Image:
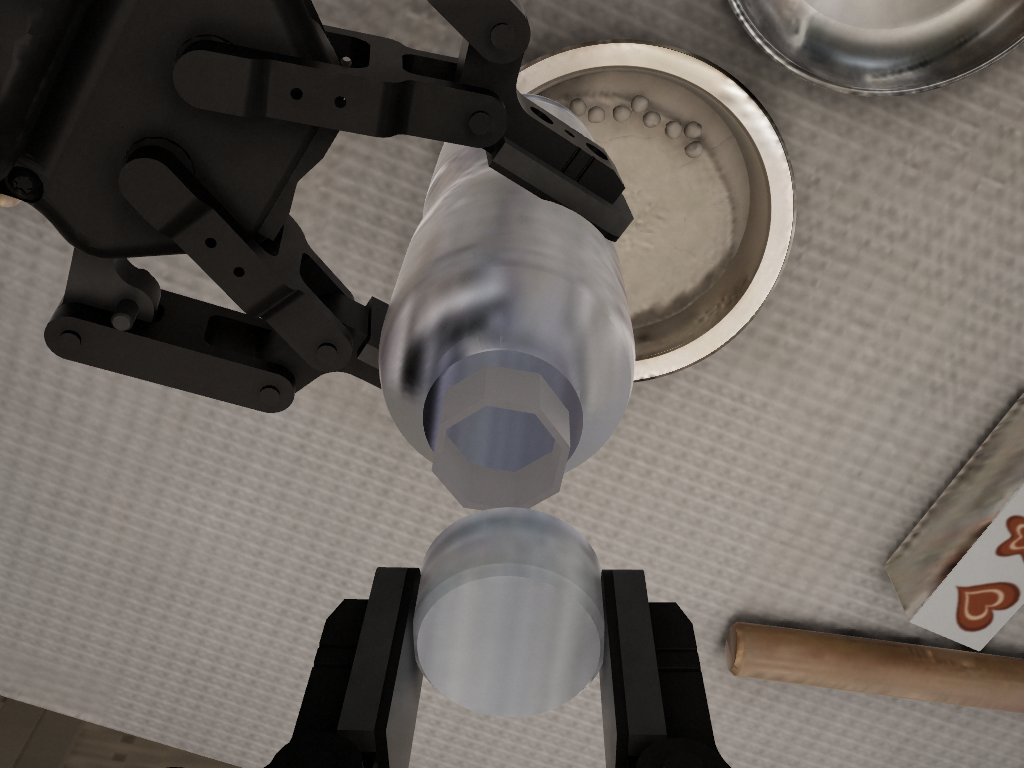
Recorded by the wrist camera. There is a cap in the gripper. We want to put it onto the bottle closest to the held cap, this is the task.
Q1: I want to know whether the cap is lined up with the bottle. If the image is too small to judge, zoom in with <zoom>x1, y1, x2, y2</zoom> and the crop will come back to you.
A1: <zoom>340, 348, 760, 768</zoom>
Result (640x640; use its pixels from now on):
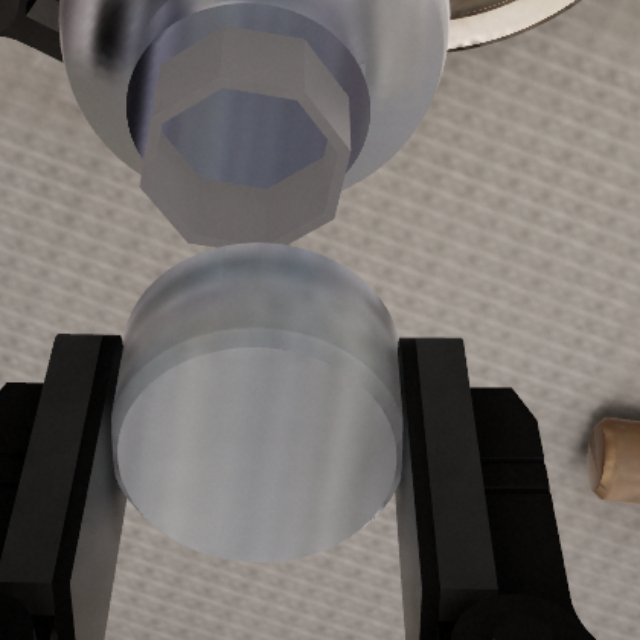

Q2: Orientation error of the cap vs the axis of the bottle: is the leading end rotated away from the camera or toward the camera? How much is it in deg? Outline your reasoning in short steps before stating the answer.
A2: Leading end at (261, 357)
10 mm back along its center line: (258, 417)
If it were straight, that would be at (257, 417)
The difference has a component of 0.9 px toward the camera
At about 7.18 px/mm, that's 0.9 / 7.18 = 0.1 mm
Its tail end leans asin(0.1 / 10) = 1° that way, so its leading end points away from the camera
Final answer: away, 1 degree

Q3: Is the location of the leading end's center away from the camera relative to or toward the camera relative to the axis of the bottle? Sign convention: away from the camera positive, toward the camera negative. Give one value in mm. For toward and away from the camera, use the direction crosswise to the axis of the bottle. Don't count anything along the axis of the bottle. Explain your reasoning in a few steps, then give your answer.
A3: Leading end at (261, 357), bottle at (243, 169)
Gap along the axis ≈ 20.8 mm
Pushed straight on, it lands at (266, 249)
Its miss has a component of 79.1 px away from the camera
Scale that way ≈ 6.79 px/mm
Offset = 79.1 / 6.79 = 11.6 mm
Final answer: 11.6

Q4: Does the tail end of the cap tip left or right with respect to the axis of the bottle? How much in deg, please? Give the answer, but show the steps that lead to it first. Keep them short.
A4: Leading end at (261, 357)
10 mm back along its center line: (258, 417)
If it were straight, that would be at (257, 417)
The difference has a component of 0.7 px right
At about 9.32 px/mm, that's 0.7 / 9.32 = 0.1 mm
Its tail end leans asin(0.1 / 10) = 1° that way, so its leading end points left
Final answer: right, 1 degree
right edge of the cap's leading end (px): (399, 366)
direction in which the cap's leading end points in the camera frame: [0.03, -0.47, 0.88]
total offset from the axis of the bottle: 12.1 mm
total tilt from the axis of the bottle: 1 degree
